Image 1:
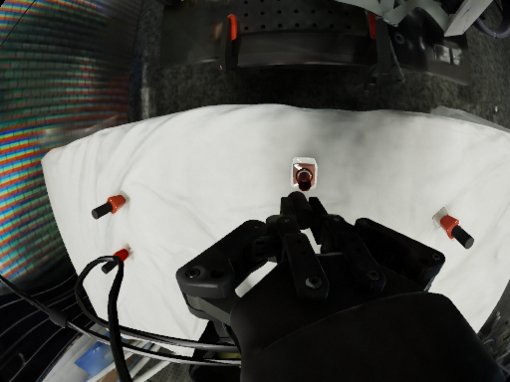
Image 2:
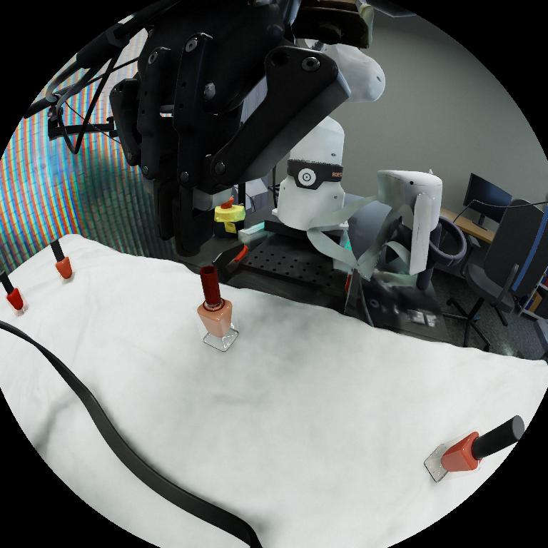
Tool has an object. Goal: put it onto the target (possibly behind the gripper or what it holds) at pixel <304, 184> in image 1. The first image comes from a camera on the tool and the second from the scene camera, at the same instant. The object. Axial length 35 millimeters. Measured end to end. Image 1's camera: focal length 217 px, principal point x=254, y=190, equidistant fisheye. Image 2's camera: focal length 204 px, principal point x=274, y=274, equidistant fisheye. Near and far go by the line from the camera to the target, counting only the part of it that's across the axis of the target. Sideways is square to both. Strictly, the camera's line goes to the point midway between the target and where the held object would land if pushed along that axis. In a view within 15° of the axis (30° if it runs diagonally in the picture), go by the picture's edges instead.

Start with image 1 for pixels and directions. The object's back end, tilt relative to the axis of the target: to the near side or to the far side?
Far side

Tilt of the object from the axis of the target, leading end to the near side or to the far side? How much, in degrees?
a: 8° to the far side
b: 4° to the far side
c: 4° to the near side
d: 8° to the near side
c

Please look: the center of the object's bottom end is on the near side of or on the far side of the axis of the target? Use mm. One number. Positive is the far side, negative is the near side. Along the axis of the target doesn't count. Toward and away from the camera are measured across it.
8.0

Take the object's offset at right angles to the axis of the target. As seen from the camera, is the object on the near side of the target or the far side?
far

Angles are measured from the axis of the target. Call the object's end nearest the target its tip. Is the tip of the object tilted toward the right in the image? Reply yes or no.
no
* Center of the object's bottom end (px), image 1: x=296, y=200
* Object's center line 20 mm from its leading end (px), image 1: x=300, y=210
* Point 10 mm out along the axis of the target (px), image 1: x=304, y=188
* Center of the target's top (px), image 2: x=208, y=270
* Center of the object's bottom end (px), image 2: x=188, y=249
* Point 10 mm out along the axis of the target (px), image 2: x=206, y=258
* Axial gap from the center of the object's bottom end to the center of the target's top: 19.4 mm
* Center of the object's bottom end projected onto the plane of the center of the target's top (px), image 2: x=193, y=273
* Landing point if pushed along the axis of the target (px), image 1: x=296, y=193

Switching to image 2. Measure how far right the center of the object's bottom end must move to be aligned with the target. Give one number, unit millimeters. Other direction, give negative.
10.8

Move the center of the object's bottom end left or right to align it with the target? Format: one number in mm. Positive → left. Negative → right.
-10.8
